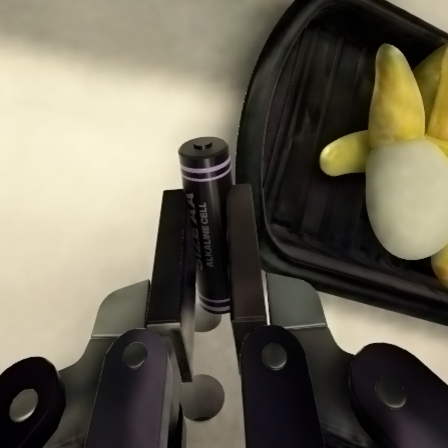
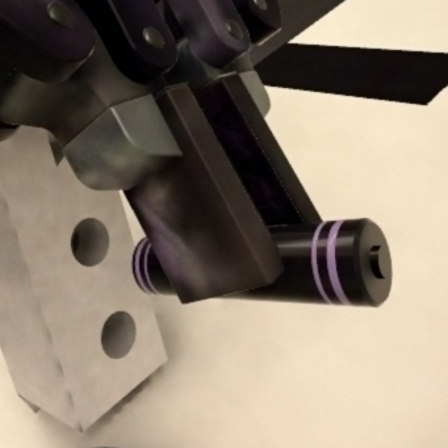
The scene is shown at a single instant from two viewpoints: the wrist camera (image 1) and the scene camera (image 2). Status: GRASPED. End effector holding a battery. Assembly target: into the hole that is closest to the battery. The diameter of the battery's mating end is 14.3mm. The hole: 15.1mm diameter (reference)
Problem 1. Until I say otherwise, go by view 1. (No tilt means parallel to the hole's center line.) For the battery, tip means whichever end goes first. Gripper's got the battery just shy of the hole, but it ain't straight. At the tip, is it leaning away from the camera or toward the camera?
Away
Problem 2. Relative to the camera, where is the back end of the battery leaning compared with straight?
Toward the camera
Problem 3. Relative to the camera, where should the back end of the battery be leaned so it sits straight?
Away from the camera
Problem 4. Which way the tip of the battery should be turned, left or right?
It should be turned to the left.
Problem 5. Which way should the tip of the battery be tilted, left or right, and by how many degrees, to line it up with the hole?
Left, 3 degrees
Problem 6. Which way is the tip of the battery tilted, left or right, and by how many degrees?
Right, 3 degrees
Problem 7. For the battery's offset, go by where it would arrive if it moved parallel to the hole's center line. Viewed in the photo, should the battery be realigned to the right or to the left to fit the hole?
Left
